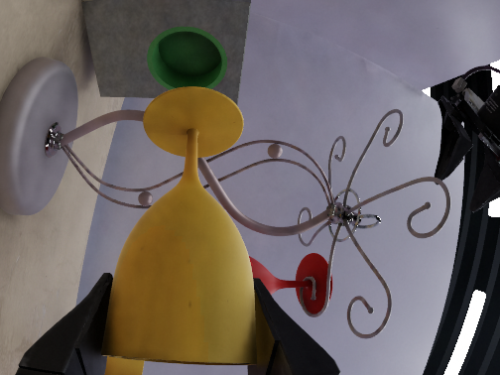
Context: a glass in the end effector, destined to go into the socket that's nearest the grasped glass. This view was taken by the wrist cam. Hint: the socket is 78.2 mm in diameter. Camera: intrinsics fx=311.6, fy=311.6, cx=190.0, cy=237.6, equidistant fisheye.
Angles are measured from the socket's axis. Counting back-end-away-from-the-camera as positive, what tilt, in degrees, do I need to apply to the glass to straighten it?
-5 degrees

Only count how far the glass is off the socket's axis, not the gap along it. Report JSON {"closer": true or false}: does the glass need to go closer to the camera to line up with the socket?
{"closer": false}

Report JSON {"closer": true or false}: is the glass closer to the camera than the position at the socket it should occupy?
{"closer": true}

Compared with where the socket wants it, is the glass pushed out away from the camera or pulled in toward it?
Pulled in

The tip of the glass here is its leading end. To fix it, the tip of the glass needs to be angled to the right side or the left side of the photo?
It needs to be angled to the right side.

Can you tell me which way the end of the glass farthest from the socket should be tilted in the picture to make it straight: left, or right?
Left

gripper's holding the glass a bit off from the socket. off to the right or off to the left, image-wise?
to the right
